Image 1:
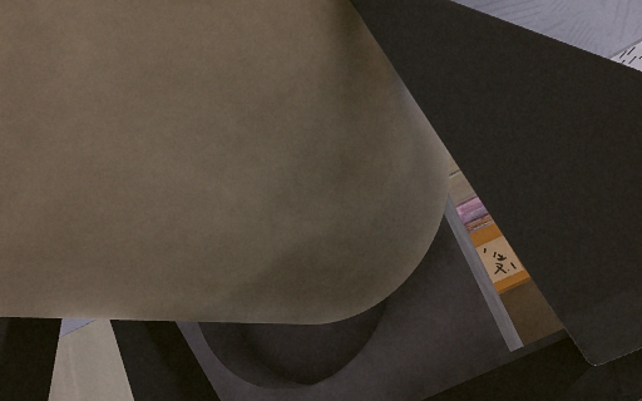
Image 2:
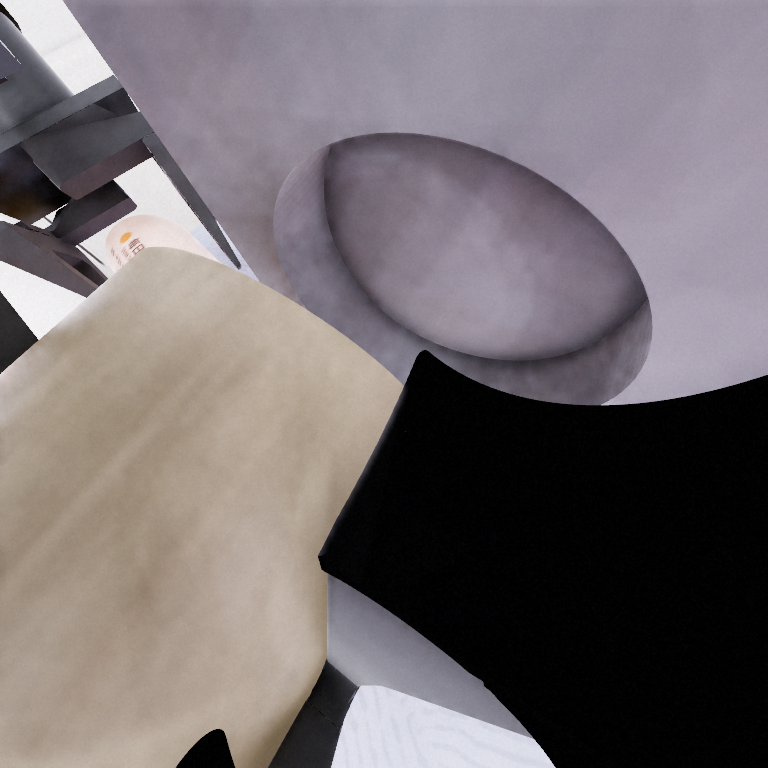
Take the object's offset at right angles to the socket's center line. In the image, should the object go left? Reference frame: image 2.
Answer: No
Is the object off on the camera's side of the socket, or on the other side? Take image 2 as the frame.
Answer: the other side
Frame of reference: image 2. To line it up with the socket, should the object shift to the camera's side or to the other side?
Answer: the camera's side
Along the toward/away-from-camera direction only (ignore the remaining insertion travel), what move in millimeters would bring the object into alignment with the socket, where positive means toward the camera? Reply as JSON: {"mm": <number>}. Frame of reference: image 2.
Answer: {"mm": 19}
